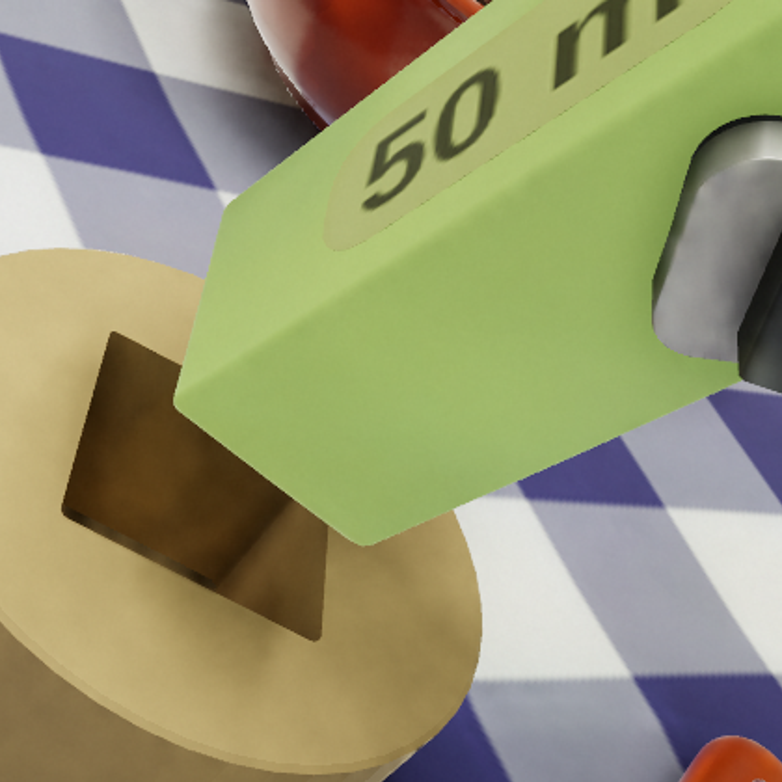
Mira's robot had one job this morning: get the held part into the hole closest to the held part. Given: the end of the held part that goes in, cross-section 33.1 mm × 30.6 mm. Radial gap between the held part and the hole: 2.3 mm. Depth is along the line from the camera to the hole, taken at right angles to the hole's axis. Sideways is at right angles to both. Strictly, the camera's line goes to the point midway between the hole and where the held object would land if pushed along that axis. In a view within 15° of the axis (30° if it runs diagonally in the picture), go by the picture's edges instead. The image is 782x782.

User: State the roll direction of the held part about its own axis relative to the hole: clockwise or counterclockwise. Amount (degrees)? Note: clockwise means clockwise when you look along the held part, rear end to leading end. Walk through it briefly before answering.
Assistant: Across its leading end, its midline runs from (188, 312) to (366, 449)
Matched to the hole, that would run from (190, 307) to (365, 454)
So it's rolled about 3° counterclockwise
=> 3° counterclockwise

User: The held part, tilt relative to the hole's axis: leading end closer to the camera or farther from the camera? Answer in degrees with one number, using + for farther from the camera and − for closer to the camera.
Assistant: 6

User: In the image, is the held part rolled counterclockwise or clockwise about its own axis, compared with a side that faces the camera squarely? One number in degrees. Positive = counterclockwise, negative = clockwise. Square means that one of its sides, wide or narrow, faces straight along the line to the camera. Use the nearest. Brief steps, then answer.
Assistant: Across its leading end, its midline runs from (188, 312) to (366, 449)
Square to the camera, that would run from (217, 274) to (343, 491)
So it's rolled about 34° counterclockwise
=> 34

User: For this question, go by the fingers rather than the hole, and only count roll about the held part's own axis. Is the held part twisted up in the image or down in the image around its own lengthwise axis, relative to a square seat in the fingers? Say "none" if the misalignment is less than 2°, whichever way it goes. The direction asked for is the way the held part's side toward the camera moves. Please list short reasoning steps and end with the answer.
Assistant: Across its leading end, its midline runs from (188, 312) to (366, 449)
Square in the fingers, that would run from (188, 313) to (366, 448)
So it's rolled about 0°
=> none

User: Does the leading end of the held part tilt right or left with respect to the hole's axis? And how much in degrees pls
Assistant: 18° left

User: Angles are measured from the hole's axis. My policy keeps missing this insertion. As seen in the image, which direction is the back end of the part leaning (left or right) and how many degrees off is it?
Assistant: Right, 18 degrees
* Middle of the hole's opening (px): (210, 478)
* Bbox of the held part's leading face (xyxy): [162, 220, 381, 551]
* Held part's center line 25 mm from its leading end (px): (447, 285)
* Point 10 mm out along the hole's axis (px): (250, 426)
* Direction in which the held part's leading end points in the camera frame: [-0.61, 0.33, 0.72]
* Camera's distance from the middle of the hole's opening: 18.3 cm
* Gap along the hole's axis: 17.8 mm
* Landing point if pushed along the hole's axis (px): (206, 478)
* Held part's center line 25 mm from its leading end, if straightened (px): (404, 224)
